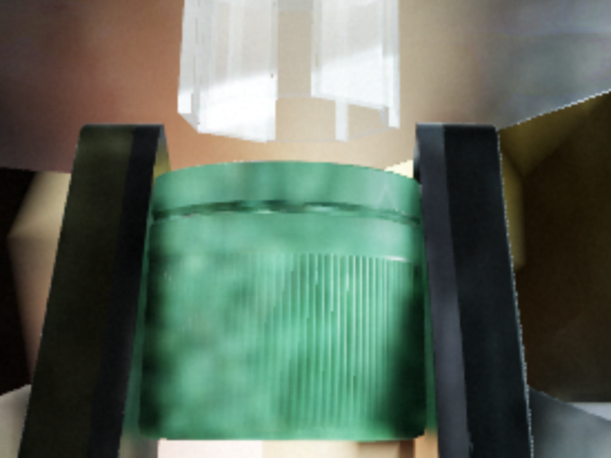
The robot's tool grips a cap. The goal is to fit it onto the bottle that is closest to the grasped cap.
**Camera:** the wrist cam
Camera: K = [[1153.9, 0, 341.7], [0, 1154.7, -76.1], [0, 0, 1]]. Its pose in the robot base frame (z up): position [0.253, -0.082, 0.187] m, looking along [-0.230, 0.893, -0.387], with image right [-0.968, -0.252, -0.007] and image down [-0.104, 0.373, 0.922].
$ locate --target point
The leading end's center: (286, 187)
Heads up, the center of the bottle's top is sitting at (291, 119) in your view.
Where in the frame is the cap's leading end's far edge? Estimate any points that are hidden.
(286, 210)

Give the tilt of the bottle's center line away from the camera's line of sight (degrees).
77

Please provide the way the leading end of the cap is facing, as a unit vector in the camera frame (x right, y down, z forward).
[0.00, -0.92, 0.39]

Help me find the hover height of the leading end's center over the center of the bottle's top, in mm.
6

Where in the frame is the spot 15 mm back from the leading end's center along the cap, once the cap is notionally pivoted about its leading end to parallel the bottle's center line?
(282, 362)

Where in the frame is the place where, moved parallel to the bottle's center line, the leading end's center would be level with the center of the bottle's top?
(288, 126)

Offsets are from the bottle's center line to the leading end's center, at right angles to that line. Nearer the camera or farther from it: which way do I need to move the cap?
Nearer the camera.

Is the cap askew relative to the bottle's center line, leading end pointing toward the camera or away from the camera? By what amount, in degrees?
0 deg

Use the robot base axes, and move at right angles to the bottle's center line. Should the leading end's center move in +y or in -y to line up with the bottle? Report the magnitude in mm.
3 mm -y

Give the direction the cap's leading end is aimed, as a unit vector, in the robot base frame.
[0.00, 0.01, -1.00]

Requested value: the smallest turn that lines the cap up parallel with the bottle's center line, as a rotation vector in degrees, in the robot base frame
[0, 0, 0]

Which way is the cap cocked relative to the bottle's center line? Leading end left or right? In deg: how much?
0 deg
